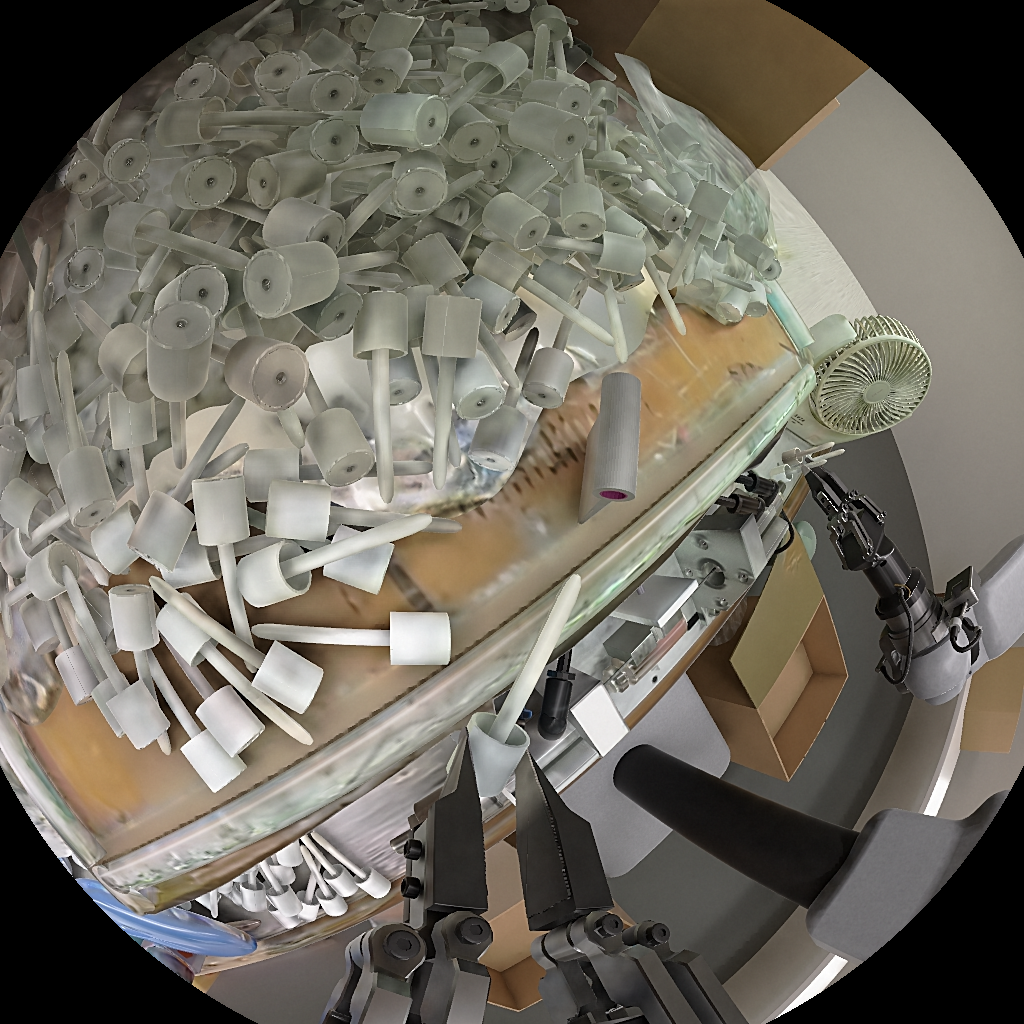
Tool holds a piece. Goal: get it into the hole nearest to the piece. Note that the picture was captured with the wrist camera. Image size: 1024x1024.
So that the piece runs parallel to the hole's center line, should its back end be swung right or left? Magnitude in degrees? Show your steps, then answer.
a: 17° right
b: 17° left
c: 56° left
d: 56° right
Leading end at (577, 574)
50 mm back along its center line: (505, 721)
If it were straight, that would be at (549, 741)
The difference has a component of 48.2 px left
At about 3.38 px/mm, that's 48.2 / 3.38 = 14.3 mm
Its back end leans asin(14.3 / 50) = 17° that way, so its leading end points right
Answer: a
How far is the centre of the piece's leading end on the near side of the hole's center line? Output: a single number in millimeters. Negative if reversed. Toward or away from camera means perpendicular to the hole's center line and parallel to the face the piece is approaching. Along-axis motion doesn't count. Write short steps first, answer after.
Leading end at (577, 574), hole at (613, 495)
Gap along the axis ≈ 27.9 mm
Pushed straight in, it lands at (589, 482)
Its miss has a component of 10.4 px to the near side
Scale that way ≈ 0.99 px/mm
Offset = 10.4 / 0.99 = 10.5 mm
Answer: 10.5
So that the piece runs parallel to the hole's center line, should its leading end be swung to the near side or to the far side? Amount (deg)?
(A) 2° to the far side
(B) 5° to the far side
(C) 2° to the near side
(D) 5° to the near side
B
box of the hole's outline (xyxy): [601, 491, 625, 498]
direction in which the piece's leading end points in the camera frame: [0.42, -0.91, 0.08]
